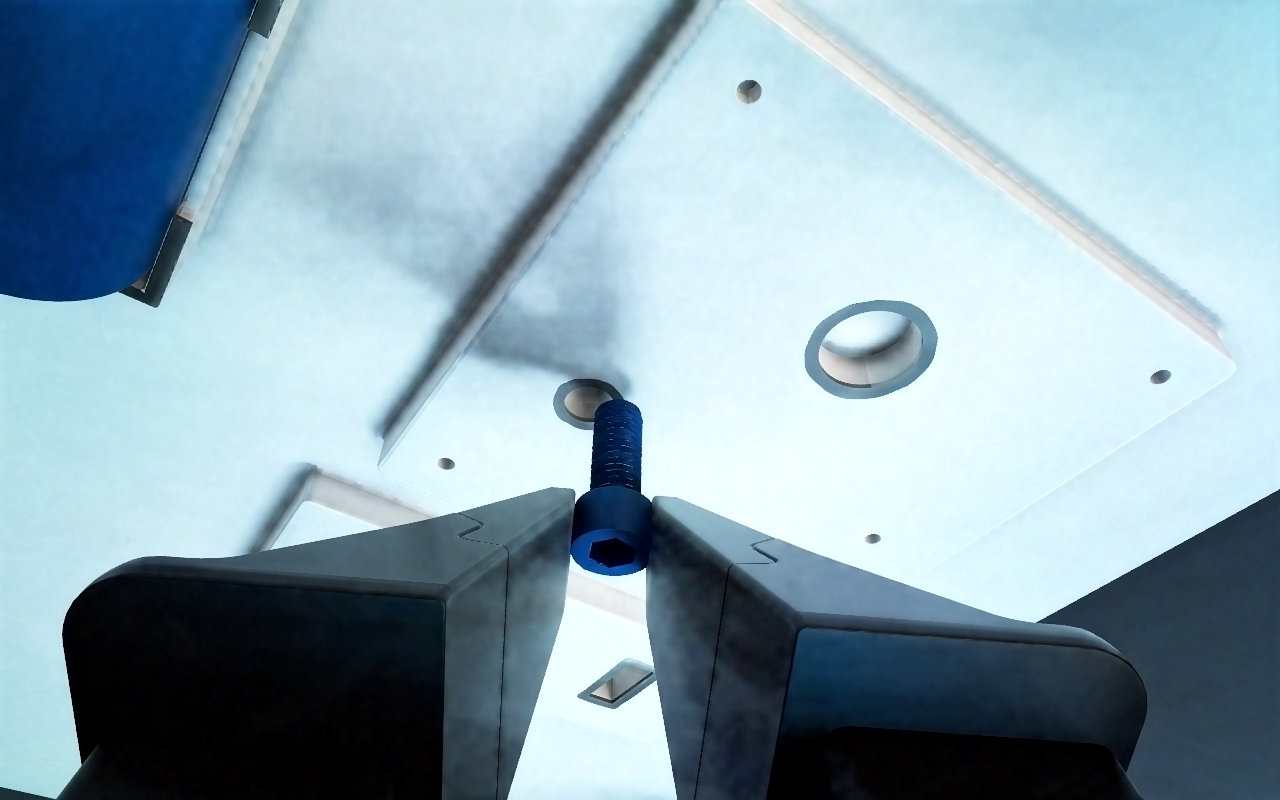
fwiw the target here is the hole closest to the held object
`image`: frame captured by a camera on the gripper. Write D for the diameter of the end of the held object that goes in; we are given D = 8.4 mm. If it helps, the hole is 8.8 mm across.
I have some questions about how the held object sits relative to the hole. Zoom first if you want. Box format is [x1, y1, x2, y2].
[500, 310, 760, 570]
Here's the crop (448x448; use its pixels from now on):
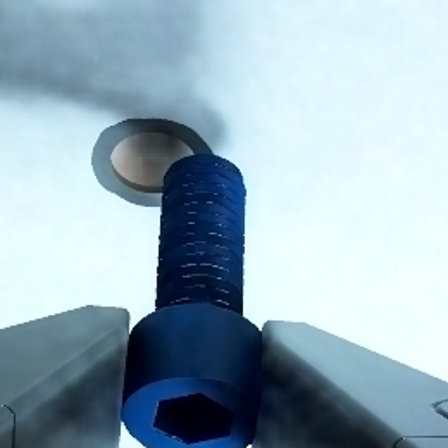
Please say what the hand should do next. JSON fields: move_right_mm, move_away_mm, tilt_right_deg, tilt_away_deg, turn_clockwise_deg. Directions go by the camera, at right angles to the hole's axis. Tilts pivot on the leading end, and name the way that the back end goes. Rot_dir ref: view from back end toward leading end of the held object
{"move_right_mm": -5.3, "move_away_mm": 3.1, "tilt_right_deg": 1, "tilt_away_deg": -2, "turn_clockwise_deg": 0}
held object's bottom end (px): (204, 181)
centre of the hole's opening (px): (153, 163)
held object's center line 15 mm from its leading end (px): (198, 302)
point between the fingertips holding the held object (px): (205, 352)
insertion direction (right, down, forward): [0.01, -0.70, 0.71]
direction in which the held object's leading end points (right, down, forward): [0.02, -0.73, 0.68]
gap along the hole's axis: 5 mm
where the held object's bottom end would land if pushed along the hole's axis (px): (206, 144)
